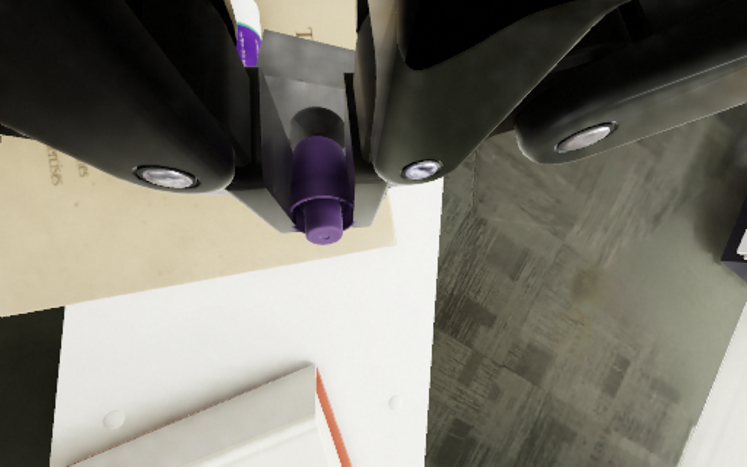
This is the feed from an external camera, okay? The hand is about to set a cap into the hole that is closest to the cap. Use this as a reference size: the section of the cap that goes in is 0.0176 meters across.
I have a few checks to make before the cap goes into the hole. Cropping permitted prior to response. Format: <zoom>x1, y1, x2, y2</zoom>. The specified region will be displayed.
<zoom>200, 60, 410, 270</zoom>
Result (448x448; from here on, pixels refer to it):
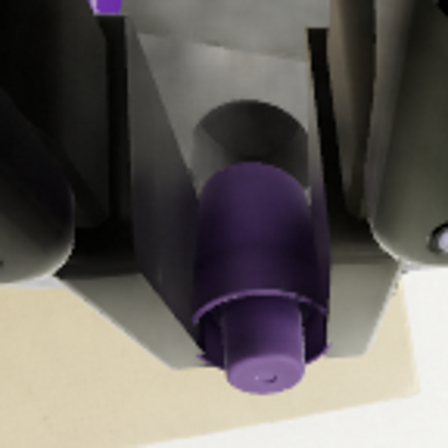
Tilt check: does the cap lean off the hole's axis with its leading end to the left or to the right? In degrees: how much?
1 deg right
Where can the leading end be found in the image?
(255, 208)
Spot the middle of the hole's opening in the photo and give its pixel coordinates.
(254, 162)
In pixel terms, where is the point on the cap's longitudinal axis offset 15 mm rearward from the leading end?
(260, 287)
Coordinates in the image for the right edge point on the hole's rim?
(315, 162)
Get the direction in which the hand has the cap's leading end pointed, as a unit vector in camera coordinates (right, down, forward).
[-0.16, -0.86, 0.49]
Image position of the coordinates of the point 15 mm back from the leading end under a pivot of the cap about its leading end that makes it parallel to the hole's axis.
(262, 283)
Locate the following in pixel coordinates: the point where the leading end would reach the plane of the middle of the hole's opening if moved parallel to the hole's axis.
(251, 164)
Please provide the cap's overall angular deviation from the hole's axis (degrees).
3
